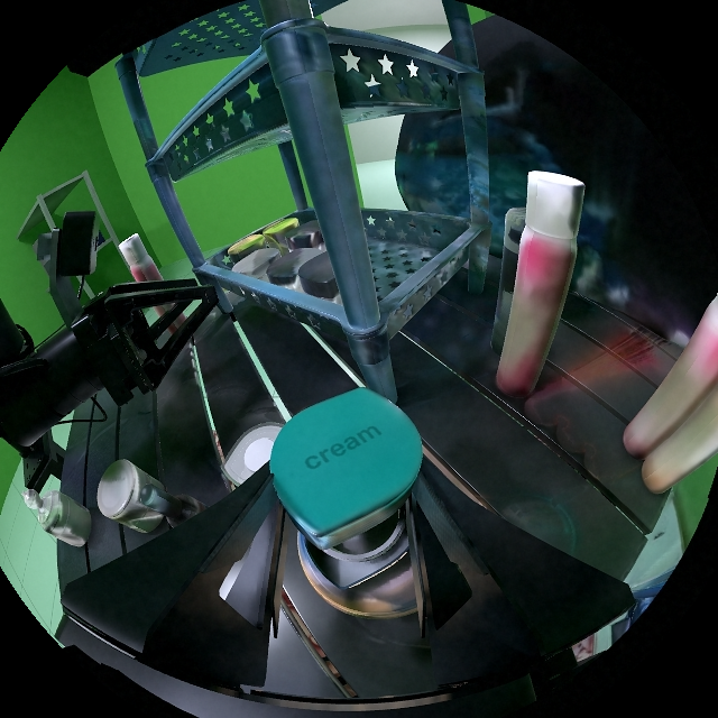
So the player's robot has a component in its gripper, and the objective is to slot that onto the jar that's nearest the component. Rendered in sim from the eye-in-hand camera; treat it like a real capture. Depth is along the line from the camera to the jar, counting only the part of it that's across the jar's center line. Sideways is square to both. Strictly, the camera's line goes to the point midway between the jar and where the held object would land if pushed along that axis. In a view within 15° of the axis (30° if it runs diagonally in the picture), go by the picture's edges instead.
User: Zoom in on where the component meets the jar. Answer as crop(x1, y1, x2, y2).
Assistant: crop(170, 310, 470, 610)
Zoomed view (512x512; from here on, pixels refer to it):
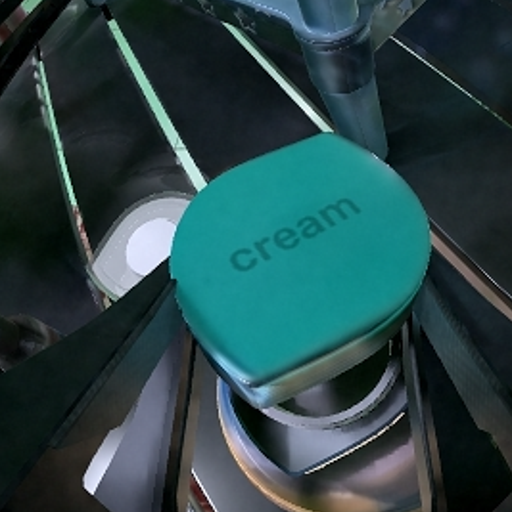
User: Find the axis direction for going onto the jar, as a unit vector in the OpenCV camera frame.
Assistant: [0.18, 0.69, 0.70]
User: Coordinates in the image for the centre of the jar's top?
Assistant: [313, 343]
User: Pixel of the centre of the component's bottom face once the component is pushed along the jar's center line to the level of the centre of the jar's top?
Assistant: [308, 285]
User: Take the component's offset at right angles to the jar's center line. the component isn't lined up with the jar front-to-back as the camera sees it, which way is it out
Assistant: back, away from the camera
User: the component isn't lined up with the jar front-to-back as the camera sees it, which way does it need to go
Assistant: forward, toward the camera
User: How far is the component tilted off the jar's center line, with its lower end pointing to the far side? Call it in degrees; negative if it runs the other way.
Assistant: -3
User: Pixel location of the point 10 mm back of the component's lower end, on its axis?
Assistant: [299, 248]
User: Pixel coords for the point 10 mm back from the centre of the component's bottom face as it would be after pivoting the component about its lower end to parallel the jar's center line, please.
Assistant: [290, 255]
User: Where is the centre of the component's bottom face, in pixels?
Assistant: [301, 274]
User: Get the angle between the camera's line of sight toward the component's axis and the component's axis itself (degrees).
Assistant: 32
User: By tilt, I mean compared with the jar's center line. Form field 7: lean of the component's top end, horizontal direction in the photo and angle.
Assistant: Right, 14°
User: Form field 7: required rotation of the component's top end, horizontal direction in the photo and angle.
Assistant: Left, 14°
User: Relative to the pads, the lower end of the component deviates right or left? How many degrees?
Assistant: 1 degree right
